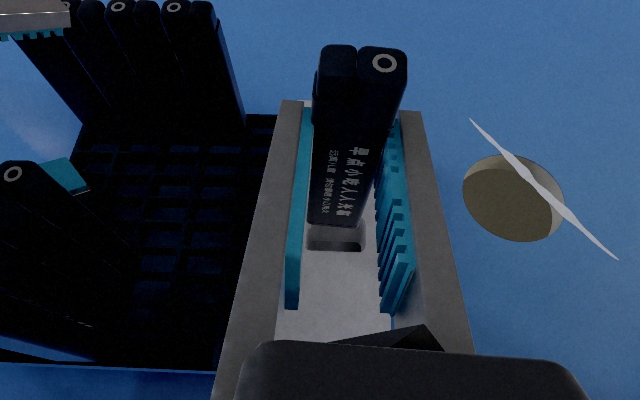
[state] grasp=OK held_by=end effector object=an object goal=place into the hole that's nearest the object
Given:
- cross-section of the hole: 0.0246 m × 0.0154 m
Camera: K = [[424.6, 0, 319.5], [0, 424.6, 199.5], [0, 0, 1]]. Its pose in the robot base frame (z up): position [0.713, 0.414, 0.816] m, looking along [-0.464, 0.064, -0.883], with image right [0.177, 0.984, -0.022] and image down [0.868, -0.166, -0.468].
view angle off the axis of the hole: 23 degrees

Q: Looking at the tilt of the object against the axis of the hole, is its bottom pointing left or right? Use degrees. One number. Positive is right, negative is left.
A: -4

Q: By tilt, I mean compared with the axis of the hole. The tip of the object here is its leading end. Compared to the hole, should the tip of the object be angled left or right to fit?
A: Right.

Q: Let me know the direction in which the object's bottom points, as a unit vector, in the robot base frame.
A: [-0.04, -0.07, -1.00]
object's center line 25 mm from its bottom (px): [338, 182]

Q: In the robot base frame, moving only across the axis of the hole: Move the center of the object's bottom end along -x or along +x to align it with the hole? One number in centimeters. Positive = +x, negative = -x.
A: +0.28

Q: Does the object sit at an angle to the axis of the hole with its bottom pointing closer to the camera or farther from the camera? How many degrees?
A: 1 degree farther

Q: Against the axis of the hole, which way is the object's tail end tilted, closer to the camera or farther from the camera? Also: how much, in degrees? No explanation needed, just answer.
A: 1 degree closer

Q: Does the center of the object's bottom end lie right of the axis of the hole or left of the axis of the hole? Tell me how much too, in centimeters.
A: 0.09 cm left

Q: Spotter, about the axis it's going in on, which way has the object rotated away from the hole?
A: Clockwise
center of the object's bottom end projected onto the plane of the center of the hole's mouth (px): [332, 227]

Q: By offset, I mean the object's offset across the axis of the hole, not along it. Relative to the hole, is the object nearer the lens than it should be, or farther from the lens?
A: Farther
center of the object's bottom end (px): [332, 214]
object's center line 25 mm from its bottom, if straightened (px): [333, 180]
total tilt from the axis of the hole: 5 degrees
